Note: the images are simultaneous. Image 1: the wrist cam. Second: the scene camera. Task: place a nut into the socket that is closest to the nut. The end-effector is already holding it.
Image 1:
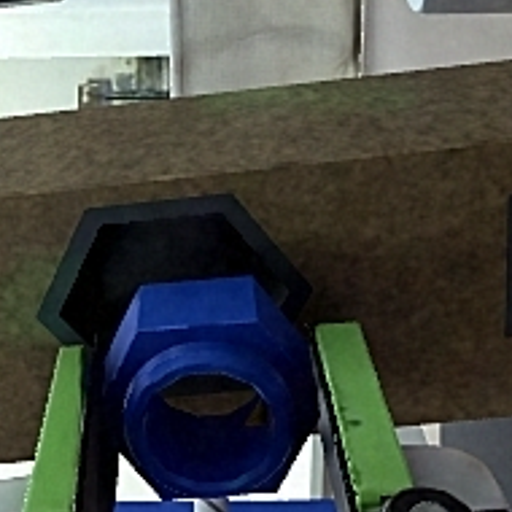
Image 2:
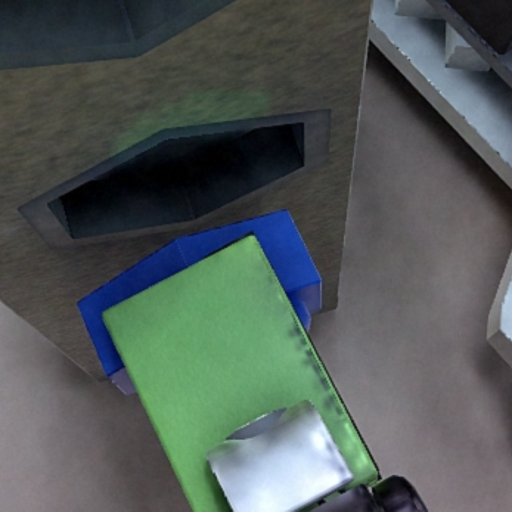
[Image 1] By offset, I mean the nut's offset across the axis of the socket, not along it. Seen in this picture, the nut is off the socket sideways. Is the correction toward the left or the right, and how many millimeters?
Toward the left, 5.4 mm
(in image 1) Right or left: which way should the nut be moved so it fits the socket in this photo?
left
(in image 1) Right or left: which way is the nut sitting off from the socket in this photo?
right
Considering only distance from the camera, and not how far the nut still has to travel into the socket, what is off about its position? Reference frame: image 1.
It is too far from the camera
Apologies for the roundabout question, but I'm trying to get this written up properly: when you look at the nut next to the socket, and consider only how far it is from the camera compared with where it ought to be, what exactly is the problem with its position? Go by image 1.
It's too far from the camera
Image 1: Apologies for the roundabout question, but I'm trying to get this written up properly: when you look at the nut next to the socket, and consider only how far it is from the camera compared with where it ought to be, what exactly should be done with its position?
Move it closer to the camera
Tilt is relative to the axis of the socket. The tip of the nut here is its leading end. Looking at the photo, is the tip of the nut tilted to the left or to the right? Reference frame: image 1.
To the right.
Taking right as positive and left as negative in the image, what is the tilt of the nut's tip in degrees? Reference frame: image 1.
2°
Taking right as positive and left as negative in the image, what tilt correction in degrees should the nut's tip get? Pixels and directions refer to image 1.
-2°
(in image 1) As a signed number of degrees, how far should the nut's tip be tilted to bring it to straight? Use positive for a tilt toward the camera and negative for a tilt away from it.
+7°
